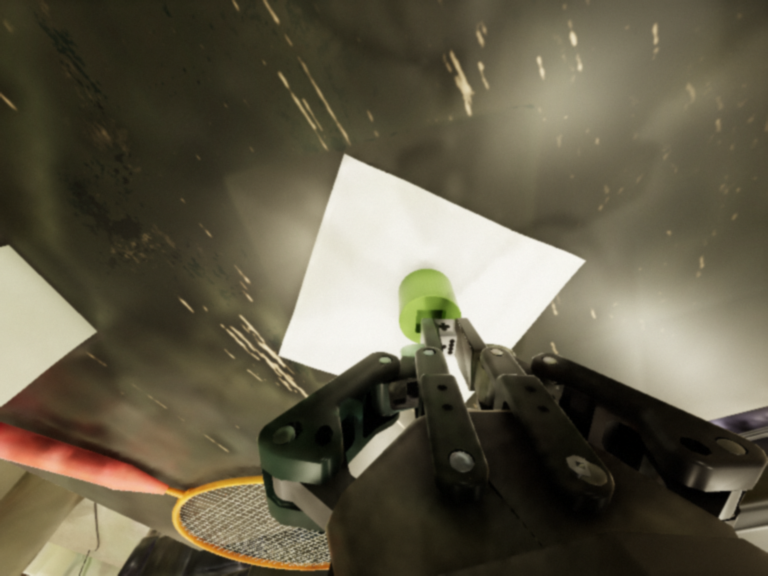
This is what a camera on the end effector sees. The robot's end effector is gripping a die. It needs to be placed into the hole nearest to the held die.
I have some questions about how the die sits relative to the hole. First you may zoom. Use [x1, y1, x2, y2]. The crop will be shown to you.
[390, 290, 490, 390]
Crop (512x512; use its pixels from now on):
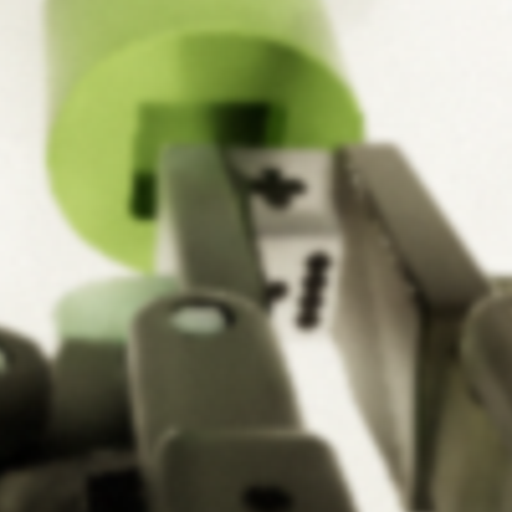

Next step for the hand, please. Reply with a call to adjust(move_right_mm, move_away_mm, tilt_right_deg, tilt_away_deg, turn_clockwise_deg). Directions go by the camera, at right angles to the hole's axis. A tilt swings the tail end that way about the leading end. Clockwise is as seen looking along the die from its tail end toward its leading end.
adjust(-4.9, -4.4, -1, 0, -1)

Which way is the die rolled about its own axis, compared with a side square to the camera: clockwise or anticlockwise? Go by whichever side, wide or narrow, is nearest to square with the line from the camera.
Clockwise

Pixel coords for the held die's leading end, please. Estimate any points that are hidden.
(256, 199)

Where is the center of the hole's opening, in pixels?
(206, 163)

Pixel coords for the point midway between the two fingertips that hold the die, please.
(272, 226)

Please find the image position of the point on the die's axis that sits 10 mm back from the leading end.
(269, 256)

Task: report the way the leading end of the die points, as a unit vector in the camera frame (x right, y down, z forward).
[0.02, -0.51, 0.86]

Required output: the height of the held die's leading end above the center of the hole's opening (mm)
2.6

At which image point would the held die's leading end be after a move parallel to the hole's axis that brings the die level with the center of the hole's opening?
(253, 185)
